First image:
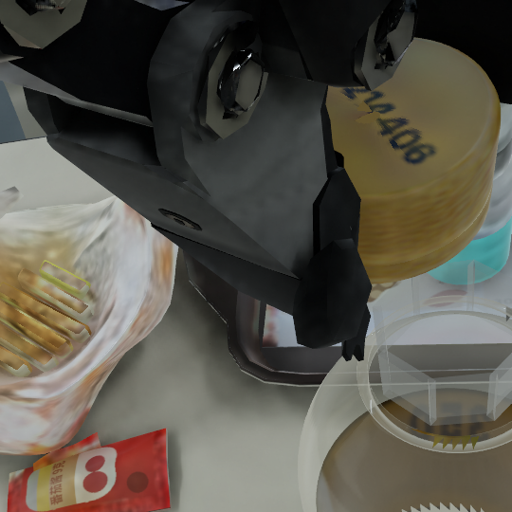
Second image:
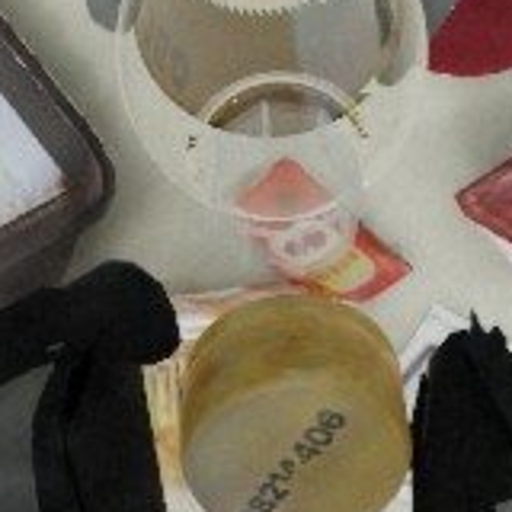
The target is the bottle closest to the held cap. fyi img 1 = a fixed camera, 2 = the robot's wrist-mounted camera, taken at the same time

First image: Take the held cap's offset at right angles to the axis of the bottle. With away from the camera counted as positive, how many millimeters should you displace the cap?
-5.7 mm
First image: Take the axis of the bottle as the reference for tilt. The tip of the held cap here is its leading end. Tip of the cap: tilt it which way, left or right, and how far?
3° to the right
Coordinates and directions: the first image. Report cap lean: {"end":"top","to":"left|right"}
{"end":"top","to":"right"}
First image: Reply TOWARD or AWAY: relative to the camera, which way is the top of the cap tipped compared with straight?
TOWARD
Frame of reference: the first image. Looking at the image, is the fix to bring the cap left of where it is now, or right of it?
The fix is to bring it right.
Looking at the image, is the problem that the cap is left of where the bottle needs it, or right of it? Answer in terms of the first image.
It's left of it.
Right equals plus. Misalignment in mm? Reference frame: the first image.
-10.2 mm
